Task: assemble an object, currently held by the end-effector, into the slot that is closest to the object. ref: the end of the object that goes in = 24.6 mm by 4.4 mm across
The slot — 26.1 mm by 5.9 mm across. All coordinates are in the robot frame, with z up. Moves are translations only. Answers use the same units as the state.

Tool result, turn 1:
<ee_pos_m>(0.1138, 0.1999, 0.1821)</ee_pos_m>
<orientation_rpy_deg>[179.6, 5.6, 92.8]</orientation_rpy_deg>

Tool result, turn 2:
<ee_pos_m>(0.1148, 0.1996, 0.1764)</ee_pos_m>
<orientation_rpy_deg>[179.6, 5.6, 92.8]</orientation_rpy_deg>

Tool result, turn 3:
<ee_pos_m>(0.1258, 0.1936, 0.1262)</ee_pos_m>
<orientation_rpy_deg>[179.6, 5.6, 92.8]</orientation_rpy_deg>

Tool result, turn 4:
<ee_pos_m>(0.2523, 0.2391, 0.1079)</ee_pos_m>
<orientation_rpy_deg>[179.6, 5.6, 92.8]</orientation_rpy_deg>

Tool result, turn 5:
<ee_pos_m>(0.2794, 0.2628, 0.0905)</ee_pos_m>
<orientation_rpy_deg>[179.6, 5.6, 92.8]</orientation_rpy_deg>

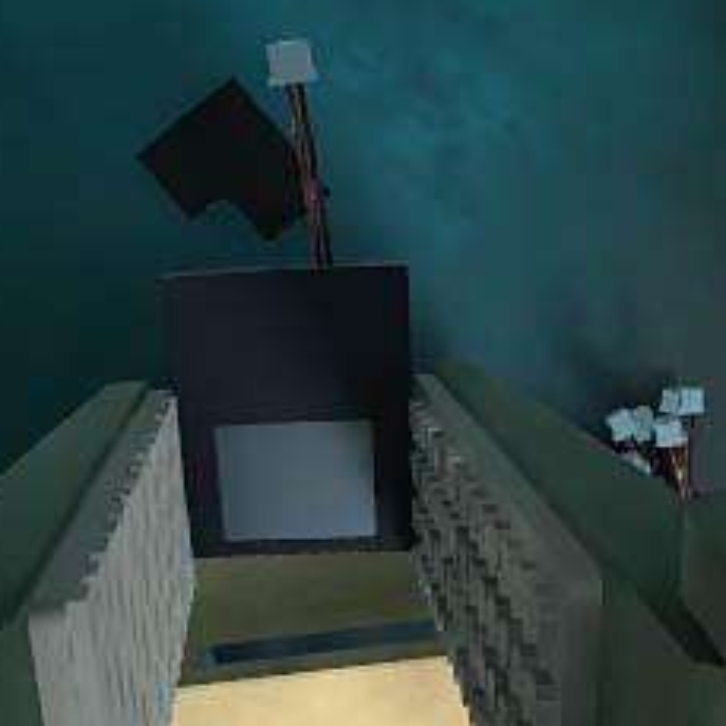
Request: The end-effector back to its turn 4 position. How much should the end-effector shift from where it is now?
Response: (-0.0271, -0.0237, 0.0174)
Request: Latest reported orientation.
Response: [179.6, 5.6, 92.8]
